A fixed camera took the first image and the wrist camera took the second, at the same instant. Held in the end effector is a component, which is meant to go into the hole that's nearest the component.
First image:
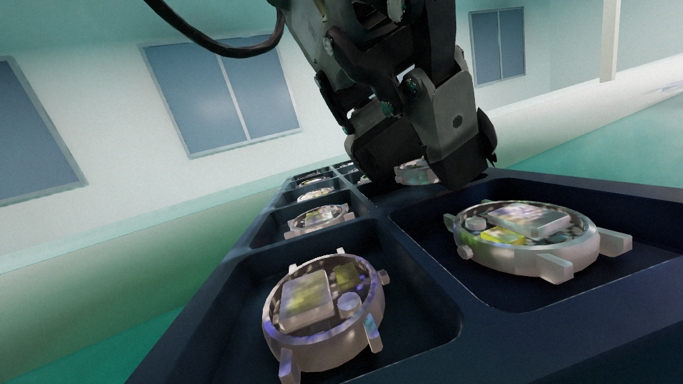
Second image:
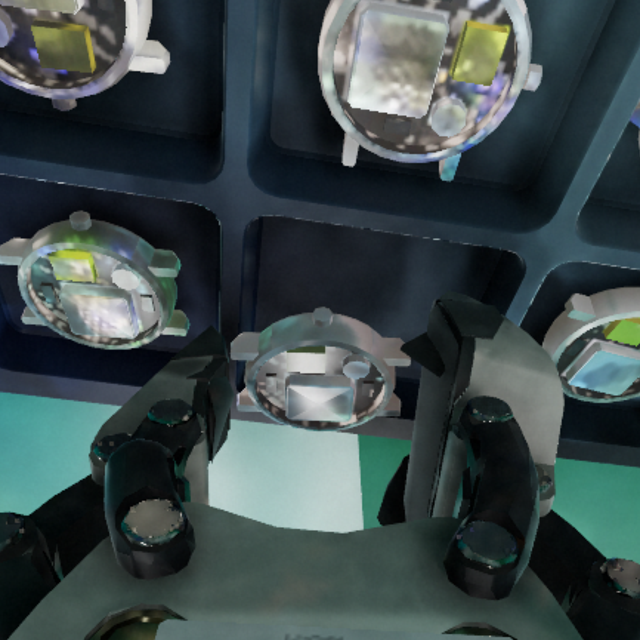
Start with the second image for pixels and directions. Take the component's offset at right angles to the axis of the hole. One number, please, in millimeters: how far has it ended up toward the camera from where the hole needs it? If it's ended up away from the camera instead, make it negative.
-7 mm
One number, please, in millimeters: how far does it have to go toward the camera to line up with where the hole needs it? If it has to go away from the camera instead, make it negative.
+7 mm
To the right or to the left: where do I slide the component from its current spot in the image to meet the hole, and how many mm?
To the right, 11 mm
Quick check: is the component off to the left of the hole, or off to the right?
It's off to the left.
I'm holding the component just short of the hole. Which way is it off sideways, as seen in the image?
Left.
